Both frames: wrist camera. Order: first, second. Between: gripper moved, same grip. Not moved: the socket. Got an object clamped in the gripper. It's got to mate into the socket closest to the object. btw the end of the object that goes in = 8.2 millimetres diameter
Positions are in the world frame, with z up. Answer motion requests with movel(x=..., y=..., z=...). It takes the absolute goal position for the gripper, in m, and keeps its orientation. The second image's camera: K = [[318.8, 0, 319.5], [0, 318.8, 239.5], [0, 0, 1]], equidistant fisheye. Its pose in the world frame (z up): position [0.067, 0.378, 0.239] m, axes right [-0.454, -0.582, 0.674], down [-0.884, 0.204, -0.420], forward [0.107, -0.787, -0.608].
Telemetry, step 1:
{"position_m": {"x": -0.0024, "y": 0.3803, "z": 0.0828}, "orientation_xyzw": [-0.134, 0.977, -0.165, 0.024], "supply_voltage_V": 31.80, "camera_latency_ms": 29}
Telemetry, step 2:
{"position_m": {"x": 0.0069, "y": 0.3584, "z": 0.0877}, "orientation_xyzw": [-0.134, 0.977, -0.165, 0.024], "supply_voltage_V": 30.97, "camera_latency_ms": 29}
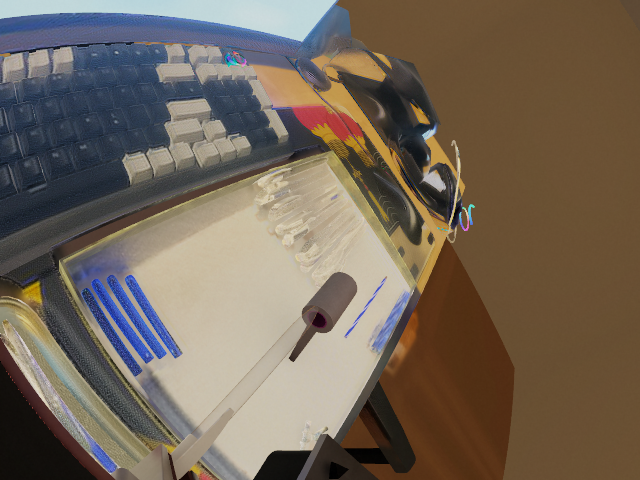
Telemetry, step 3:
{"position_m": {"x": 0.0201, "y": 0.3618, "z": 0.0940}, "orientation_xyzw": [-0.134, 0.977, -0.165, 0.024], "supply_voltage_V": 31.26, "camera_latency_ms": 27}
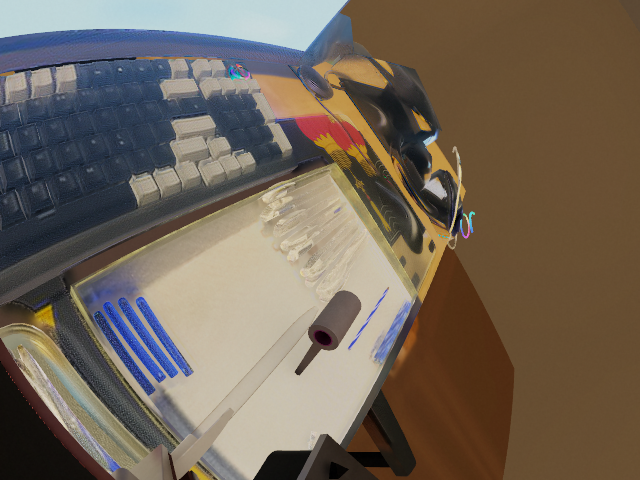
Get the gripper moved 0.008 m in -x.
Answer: movel(x=0.0121, y=0.3618, z=0.0940)
